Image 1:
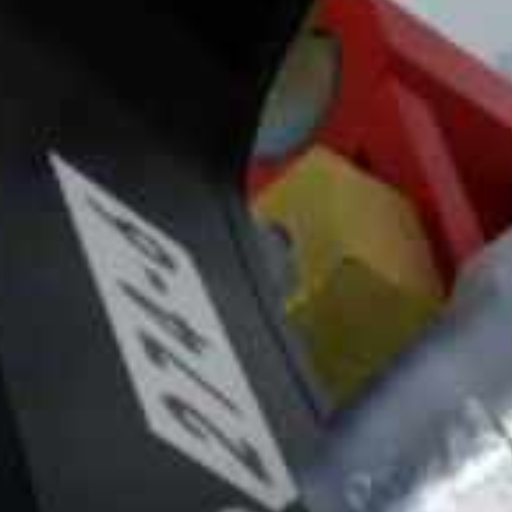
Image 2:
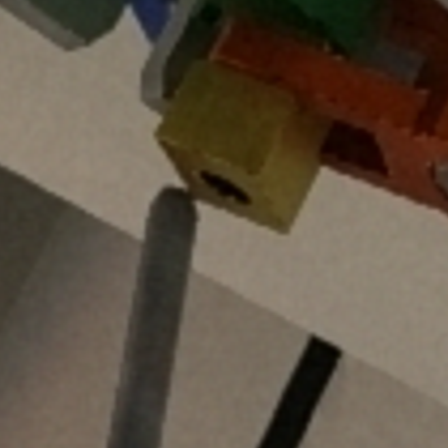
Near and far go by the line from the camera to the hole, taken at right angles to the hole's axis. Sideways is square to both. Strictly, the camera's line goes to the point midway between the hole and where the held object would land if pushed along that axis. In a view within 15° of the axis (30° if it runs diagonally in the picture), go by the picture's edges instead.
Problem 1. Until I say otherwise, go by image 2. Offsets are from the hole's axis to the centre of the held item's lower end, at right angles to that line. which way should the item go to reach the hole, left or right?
right
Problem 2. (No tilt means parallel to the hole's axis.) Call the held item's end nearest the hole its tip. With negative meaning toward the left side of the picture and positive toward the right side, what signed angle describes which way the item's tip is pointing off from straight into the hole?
-15°
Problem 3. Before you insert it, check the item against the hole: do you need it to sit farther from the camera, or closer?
Closer
